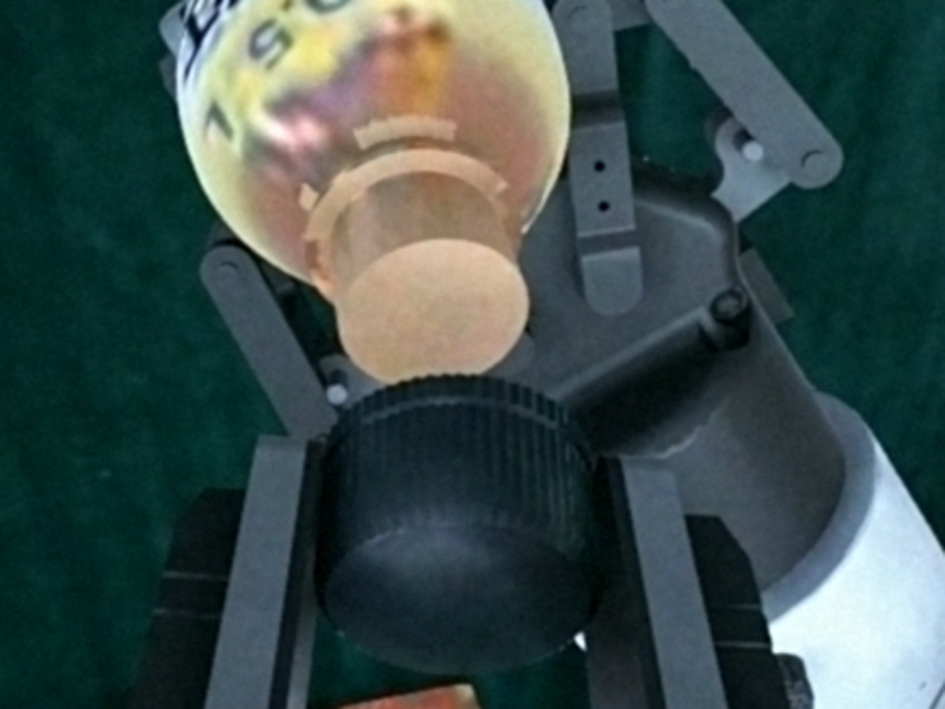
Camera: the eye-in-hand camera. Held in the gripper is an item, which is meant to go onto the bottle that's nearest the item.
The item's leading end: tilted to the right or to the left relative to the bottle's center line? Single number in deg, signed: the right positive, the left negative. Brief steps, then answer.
Leading end at (456, 465)
10 mm back along its center line: (456, 543)
If it were straight, that would be at (474, 538)
The difference has a component of 18.3 px to the left
At about 9.61 px/mm, that's 18.3 / 9.61 = 1.9 mm
Its tail end leans asin(1.9 / 10) = 11° that way, so its leading end points to the right
=> 11
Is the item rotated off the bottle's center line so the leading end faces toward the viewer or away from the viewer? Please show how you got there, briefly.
If it were straight, the item would be seen about 49° from end-on
It's seen about 51° from end-on
Its tail end leans 51 - 49 = 2° away from the viewer, so its leading end points toward the viewer
=> Toward
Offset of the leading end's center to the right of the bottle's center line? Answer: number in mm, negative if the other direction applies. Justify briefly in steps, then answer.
Leading end at (456, 465), bottle at (434, 317)
Gap along the axis ≈ 24.3 mm
Pushed straight on, it lands at (420, 322)
Its miss has a component of 15.3 px to the left
Scale that way ≈ 7.8 px/mm
Offset = 15.3 / 7.8 = 2.0 mm
=> -2.0
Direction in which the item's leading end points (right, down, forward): [0.04, -0.60, 0.80]
